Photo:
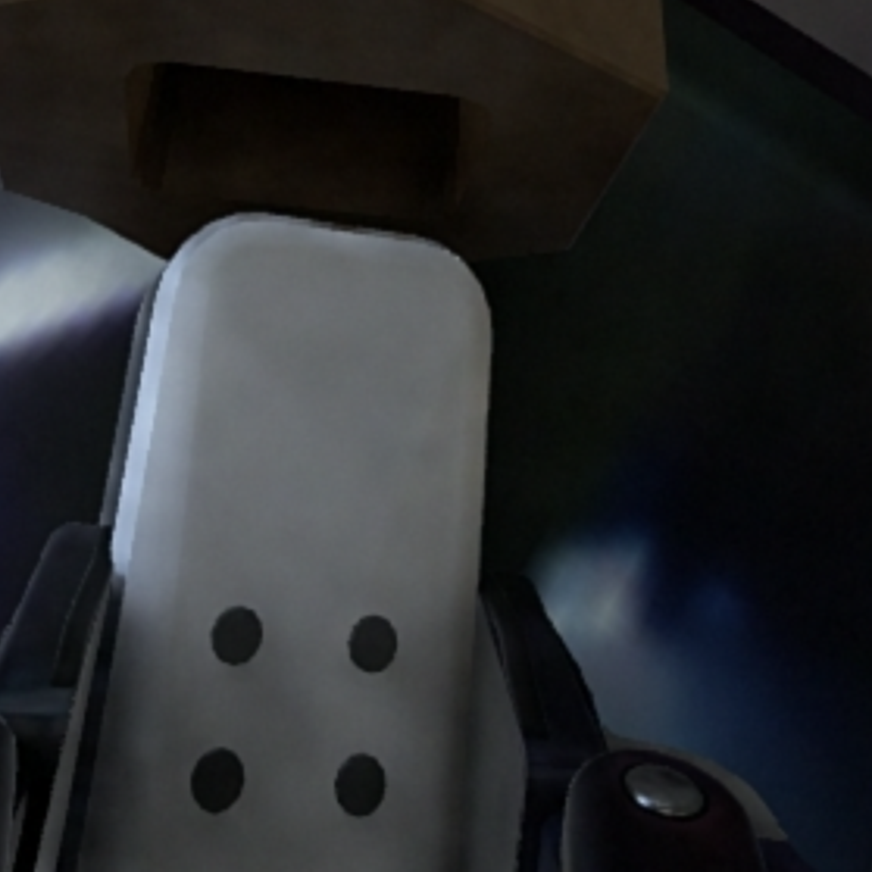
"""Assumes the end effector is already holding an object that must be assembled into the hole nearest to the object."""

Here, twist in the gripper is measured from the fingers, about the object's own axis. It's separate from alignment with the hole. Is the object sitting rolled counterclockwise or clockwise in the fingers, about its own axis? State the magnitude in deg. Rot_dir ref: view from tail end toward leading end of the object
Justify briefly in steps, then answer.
Across its leading end, its midline runs from (202, 224) to (431, 256)
Square in the fingers, that would run from (200, 228) to (435, 253)
So it's rolled about 10° clockwise
So: clockwise, 10°
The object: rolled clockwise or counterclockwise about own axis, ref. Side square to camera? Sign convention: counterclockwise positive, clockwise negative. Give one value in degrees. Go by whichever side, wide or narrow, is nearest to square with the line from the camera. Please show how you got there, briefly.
Across its leading end, its midline runs from (202, 224) to (431, 256)
Square to the camera, that would run from (200, 228) to (436, 252)
So it's rolled about 12° clockwise
So: -12
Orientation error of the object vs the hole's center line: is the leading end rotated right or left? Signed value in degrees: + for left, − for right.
0
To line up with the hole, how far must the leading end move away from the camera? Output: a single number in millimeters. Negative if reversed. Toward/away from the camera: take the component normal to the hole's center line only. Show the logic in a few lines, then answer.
Leading end at (319, 240), hole at (303, 148)
Gap along the axis ≈ 7.6 mm
Pushed straight in, it lands at (326, 175)
Its miss has a component of 24.9 px away from the camera
Scale that way ≈ 4.0 px/mm
Offset = 24.9 / 4.0 = 6.2 mm
So: -6.2
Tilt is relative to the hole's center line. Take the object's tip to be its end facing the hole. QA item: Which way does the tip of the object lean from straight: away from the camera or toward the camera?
The tip leans 11° toward the camera.
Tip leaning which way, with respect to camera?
Toward the camera.
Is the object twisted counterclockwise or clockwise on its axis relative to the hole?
clockwise
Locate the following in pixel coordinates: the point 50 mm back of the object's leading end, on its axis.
(251, 807)
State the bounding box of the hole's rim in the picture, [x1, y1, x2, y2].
[121, 55, 501, 223]
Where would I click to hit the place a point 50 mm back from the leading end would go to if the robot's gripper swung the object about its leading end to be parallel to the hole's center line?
(255, 818)
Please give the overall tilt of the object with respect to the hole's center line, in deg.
11°
